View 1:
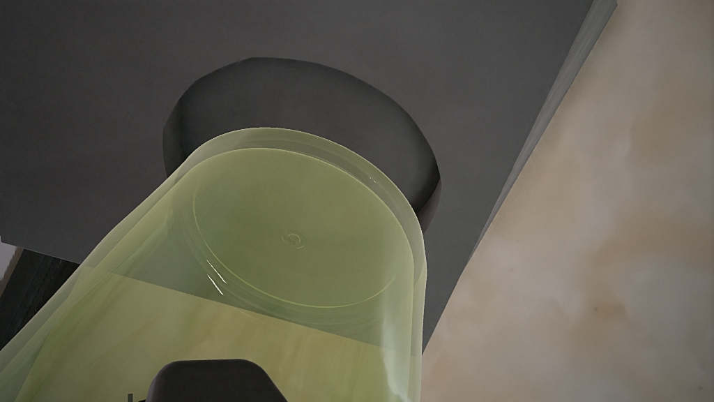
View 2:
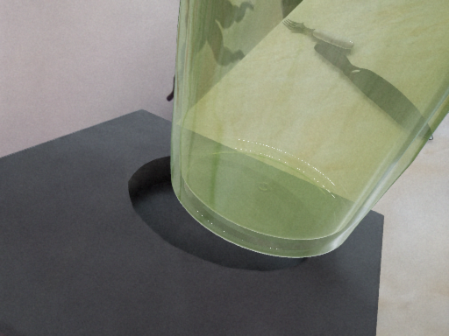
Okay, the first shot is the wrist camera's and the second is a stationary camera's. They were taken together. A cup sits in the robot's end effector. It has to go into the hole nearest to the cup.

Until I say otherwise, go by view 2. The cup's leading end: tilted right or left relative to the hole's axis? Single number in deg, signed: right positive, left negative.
1
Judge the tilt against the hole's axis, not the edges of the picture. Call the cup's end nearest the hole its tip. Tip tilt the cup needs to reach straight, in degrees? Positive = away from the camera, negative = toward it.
-4°
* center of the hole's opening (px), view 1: [298, 179]
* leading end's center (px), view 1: [298, 229]
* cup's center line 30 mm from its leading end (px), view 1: [256, 324]
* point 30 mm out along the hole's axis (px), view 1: [267, 271]
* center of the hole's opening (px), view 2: [226, 202]
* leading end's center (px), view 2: [260, 194]
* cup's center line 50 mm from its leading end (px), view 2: [313, 51]
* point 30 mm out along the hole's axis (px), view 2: [252, 123]
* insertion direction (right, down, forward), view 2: [-0.28, 0.86, 0.43]
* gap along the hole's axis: 7 mm
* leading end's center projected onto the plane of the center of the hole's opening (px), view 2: [254, 210]
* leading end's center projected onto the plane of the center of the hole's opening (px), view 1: [304, 210]
